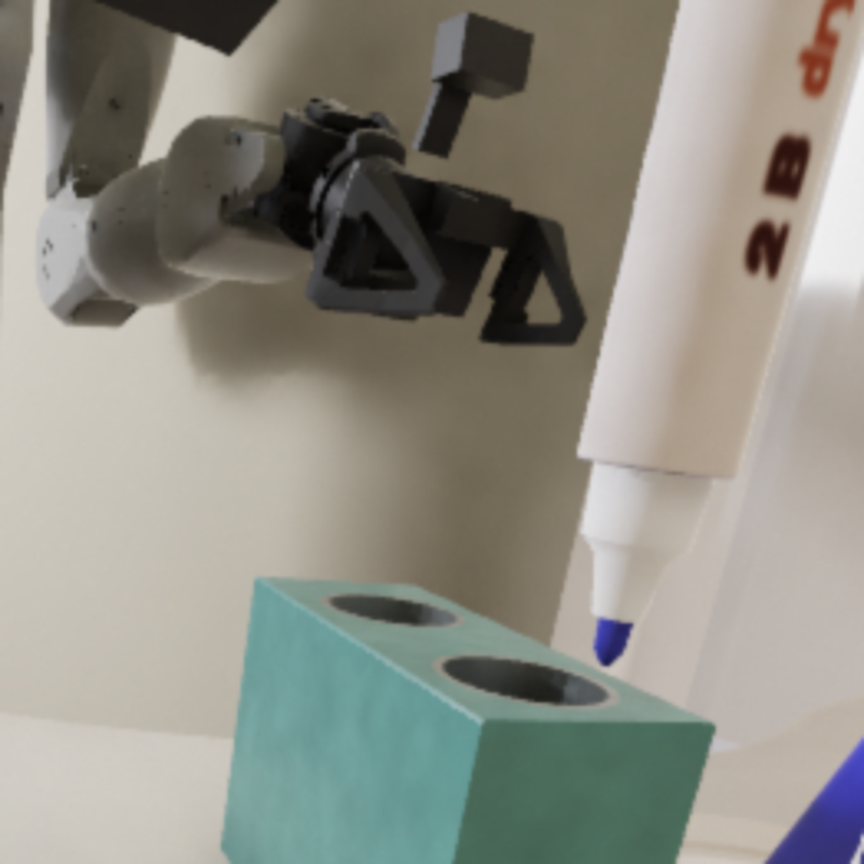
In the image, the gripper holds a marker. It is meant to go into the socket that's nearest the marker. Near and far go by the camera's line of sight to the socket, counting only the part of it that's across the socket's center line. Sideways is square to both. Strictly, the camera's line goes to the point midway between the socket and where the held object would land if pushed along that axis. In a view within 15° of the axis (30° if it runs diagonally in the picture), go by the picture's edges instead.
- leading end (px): (604,665)
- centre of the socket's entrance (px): (524,679)
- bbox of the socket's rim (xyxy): [442, 656, 608, 705]
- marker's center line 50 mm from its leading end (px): (720,208)
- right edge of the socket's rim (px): (609,696)
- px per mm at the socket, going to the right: 7.8
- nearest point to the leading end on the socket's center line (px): (533,638)
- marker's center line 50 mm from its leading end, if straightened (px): (719,207)
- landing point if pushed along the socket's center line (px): (593,709)
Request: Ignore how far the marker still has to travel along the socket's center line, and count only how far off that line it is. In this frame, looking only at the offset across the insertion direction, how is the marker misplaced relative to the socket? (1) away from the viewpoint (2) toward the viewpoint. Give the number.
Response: 2
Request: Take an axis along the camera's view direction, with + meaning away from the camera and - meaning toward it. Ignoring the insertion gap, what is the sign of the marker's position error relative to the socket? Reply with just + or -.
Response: -
